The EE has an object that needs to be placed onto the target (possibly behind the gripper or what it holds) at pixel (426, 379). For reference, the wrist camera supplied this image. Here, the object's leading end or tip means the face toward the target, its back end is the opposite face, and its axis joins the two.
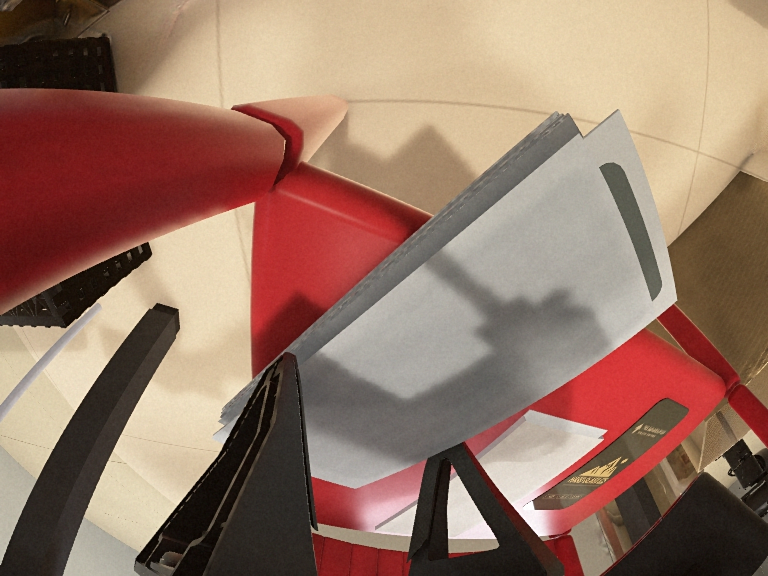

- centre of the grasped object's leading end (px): [439, 387]
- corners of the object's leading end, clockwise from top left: [212, 434], [617, 108], [676, 298], [355, 485]
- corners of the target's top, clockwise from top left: [216, 422], [563, 120], [651, 302], [353, 489]
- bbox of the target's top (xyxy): [216, 120, 651, 489]
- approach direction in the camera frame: [-0.03, -0.52, 0.85]
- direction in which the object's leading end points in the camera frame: [-0.07, -0.61, 0.79]
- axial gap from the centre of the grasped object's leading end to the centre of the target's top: 9 mm
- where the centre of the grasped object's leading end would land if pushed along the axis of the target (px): [435, 369]
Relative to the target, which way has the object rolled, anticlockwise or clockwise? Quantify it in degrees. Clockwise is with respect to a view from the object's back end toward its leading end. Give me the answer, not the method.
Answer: 0°
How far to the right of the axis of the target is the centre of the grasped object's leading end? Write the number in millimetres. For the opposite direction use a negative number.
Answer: 4
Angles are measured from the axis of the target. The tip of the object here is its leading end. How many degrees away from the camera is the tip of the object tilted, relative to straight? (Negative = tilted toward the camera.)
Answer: -6°
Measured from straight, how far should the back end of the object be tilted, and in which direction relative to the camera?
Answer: 6°, toward the camera
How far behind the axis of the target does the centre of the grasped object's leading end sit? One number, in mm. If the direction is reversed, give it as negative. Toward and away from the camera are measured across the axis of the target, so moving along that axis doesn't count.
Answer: -5
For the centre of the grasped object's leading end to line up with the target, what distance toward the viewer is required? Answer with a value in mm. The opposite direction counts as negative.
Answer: -5
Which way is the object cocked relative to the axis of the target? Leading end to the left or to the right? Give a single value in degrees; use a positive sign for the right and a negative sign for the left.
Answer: -1
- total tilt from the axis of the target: 7°
